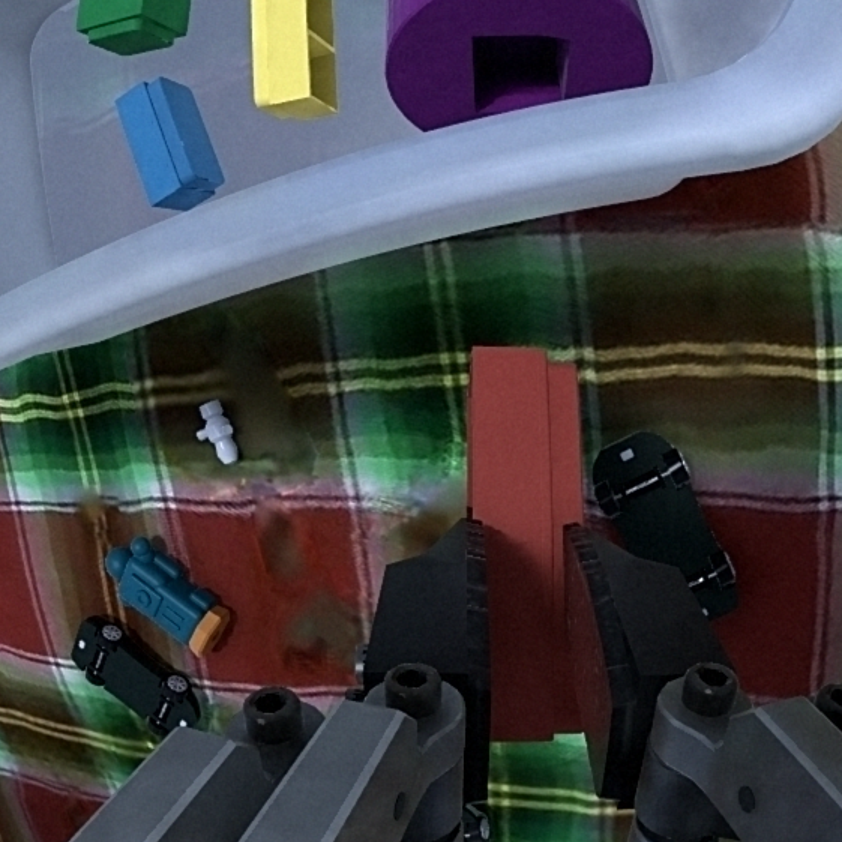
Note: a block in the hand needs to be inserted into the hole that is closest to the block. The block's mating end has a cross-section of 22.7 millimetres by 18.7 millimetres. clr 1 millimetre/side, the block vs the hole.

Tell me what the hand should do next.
Roll the block 4° anticlockwise, as seen from its tail end. Move the block 6.3 mm to the right and 9.1 mm nearer to the camera. Then slide it straight in.
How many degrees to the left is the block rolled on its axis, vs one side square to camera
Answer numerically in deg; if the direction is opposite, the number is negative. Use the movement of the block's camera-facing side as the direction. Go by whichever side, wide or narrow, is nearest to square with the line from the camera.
-7
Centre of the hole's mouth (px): x=520, y=75
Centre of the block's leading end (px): x=518, y=374
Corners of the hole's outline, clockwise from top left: x=471, y=36, x=570, y=35, x=563, y=111, x=475, y=113
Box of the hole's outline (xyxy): [471, 35, 570, 113]
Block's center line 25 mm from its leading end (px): x=521, y=501
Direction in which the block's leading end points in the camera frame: [0.02, -0.98, 0.19]
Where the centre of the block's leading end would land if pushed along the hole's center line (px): x=496, y=104
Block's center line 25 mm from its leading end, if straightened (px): x=525, y=502
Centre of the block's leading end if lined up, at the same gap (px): x=551, y=352
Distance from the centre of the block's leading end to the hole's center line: 11.1 mm
